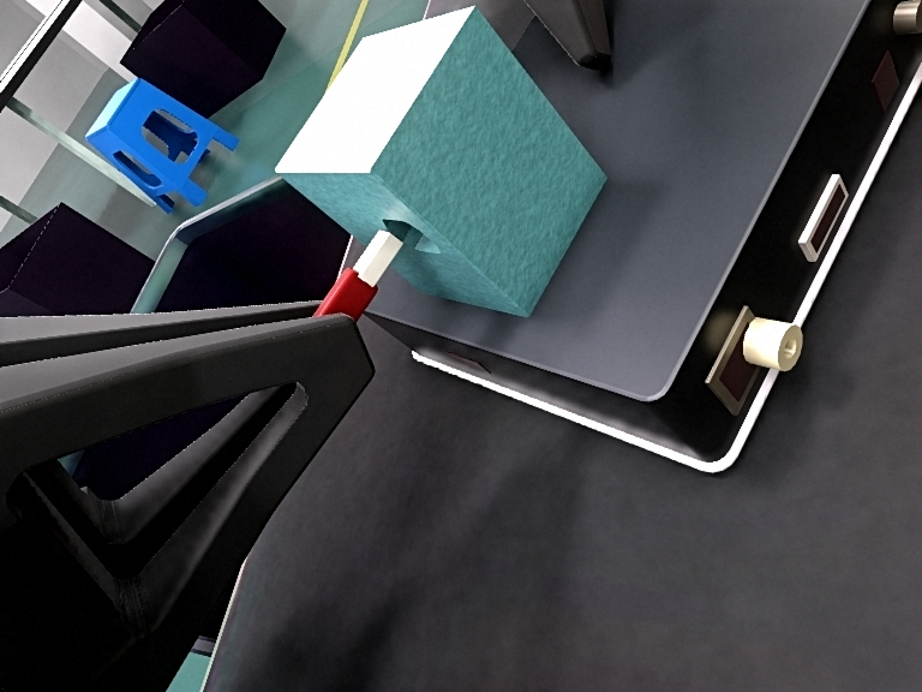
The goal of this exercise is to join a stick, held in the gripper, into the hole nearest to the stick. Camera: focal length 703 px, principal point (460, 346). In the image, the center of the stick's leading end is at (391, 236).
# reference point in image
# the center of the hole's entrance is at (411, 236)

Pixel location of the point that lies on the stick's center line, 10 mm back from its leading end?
(363, 277)
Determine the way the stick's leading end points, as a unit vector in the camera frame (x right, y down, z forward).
[0.56, -0.83, 0.02]
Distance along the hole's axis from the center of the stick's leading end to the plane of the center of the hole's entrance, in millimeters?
1.2 mm
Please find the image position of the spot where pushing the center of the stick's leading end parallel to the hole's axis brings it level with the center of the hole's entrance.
(394, 231)
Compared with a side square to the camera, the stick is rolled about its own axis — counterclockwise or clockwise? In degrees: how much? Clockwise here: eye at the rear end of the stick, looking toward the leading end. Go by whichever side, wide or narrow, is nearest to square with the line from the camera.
14.9 deg clockwise
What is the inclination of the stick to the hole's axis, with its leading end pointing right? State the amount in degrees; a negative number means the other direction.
2.8
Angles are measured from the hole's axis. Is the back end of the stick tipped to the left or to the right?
left
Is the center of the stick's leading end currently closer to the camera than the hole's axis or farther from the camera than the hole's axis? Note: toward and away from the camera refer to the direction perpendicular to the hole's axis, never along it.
farther
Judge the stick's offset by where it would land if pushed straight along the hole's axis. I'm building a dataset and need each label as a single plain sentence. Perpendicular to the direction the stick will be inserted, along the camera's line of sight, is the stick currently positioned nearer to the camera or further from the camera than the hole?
It is positioned further from the camera.
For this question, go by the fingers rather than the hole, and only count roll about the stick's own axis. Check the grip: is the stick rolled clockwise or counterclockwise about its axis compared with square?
counterclockwise
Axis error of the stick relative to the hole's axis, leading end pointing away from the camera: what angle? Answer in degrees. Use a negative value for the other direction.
-9.6
